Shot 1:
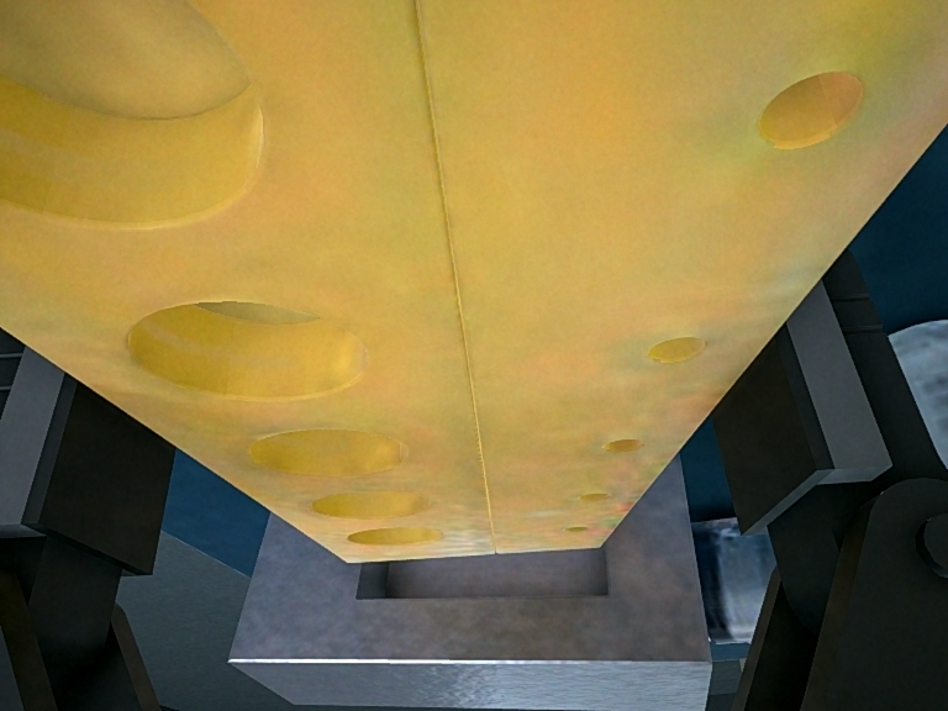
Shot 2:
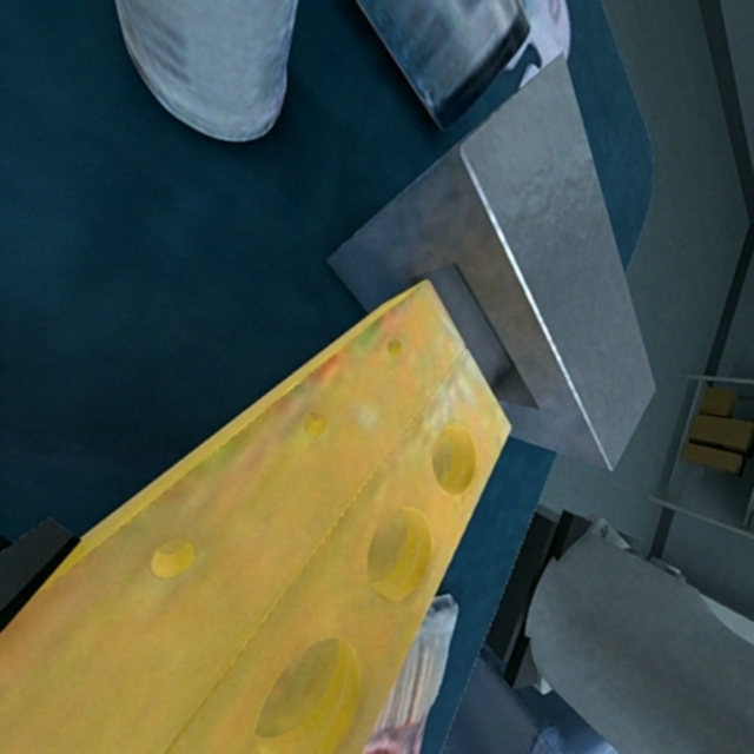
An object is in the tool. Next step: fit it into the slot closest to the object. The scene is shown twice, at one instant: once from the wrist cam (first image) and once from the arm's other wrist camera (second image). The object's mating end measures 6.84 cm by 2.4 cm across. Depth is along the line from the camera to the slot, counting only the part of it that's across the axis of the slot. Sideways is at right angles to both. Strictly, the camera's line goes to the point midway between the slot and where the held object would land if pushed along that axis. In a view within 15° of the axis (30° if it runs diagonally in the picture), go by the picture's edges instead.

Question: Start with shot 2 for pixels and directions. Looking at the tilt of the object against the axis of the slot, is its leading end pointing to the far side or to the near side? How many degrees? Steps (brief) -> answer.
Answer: If it were straight, the object would be seen about 64° from end-on
It's seen about 46° from end-on
Its tail end leans 64 - 46 = 18° to the near side, so its leading end points to the far side
Answer: far side, 18°
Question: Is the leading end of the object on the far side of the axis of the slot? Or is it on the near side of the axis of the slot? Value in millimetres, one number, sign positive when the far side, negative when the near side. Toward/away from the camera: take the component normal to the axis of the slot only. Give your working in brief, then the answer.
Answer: Shot 2: leading end at [448, 364], slot at [476, 346]
Shot 1: leading end at [471, 511], slot at [480, 553]
Let g be the gap along the axis, d the offset away from shot 2's camera, and s the offset to the right in shot 2
s ≈ -4.0 mm
In shot 2 it looks 11.9 mm out along the axis: 0.85 g + 0.52 d + 0.01 s = 11.9
In shot 1 it looks 11.1 mm out along the axis: 0.46 g + 0.88 d - 0.15 s = 11.1
Solving: g = 9.9 mm, d = 6.7 mm
Answer: 6.7
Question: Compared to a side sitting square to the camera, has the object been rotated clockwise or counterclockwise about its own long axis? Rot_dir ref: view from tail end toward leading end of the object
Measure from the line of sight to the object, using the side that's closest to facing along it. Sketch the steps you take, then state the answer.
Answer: Across its leading end, its midline runs from [404, 291] to [485, 426]
Square to the camera, that would run from [382, 317] to [522, 417]
So it's rolled about 32° clockwise
Answer: clockwise
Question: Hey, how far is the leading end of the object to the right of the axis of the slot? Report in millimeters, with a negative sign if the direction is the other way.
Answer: -4.0
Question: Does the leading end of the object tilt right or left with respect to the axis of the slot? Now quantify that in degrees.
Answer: left, 1°
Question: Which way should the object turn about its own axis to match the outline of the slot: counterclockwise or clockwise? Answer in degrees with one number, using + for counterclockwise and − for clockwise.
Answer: -5
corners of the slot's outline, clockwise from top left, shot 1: [370, 517], [603, 507], [609, 595], [355, 599]
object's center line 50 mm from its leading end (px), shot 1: [459, 460]
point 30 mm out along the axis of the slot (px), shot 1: [455, 501]
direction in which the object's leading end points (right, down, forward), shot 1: [0.04, 0.42, 0.90]
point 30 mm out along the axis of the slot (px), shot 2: [430, 405]
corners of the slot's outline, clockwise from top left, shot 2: [407, 278], [455, 261], [540, 409], [488, 398]
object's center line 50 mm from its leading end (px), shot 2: [375, 459]
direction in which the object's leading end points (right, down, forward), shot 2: [0.59, -0.60, 0.54]
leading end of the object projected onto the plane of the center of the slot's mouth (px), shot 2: [462, 347]
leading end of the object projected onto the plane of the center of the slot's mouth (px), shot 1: [478, 527]
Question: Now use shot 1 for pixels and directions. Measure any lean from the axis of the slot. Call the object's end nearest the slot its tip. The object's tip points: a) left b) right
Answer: a
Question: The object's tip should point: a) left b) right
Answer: b
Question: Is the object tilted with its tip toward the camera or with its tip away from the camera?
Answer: It's tilted 19° with its tip away from the camera.
